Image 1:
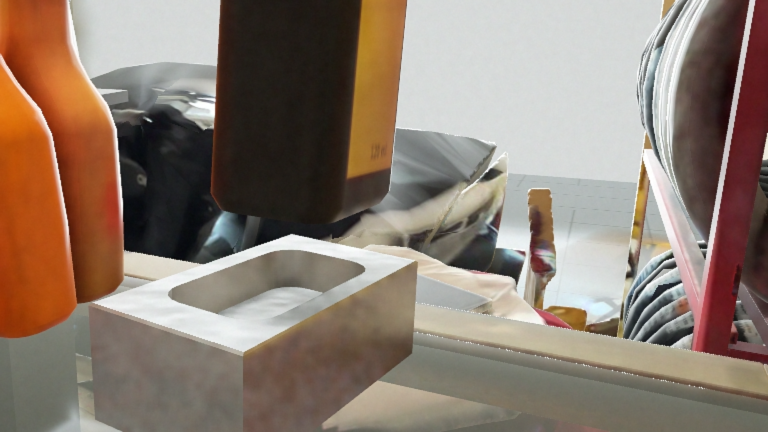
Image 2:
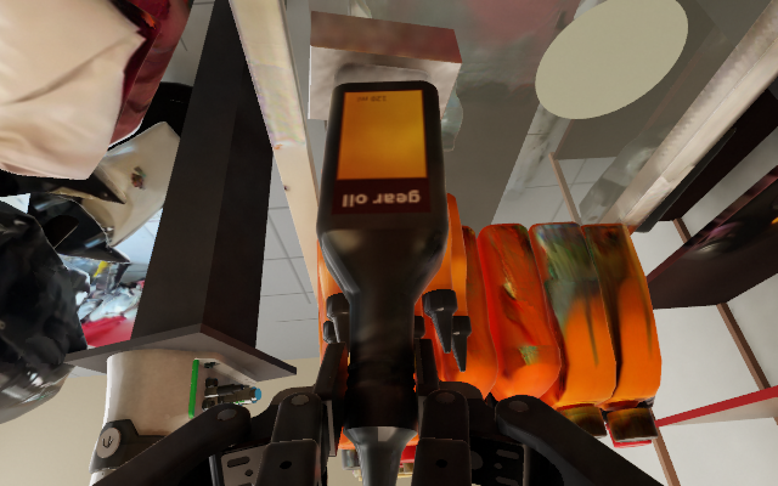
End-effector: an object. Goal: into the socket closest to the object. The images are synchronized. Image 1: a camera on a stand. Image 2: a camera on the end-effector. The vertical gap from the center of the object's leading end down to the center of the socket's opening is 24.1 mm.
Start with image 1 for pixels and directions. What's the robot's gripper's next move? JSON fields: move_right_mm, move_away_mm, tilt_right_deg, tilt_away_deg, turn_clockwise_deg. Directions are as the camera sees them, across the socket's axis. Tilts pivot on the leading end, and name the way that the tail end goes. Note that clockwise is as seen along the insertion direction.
{"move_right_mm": -9.2, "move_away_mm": 5.0, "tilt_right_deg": -3, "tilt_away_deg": -4, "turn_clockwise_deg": 13}
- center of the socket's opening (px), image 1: (273, 279)
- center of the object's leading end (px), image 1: (307, 204)
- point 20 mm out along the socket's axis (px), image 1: (274, 213)
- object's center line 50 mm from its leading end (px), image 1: (321, 21)
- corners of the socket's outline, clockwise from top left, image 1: (152, 294), (285, 246), (377, 266), (257, 326)
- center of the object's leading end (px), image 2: (385, 105)
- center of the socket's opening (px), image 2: (381, 92)
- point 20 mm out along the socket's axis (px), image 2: (384, 114)
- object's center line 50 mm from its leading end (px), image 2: (384, 171)
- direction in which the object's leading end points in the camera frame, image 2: [0.01, -0.84, 0.54]
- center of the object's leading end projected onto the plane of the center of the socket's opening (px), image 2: (382, 77)
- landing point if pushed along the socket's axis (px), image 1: (305, 285)
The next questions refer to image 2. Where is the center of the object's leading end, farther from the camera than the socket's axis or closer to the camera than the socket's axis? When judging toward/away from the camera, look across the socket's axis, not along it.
closer
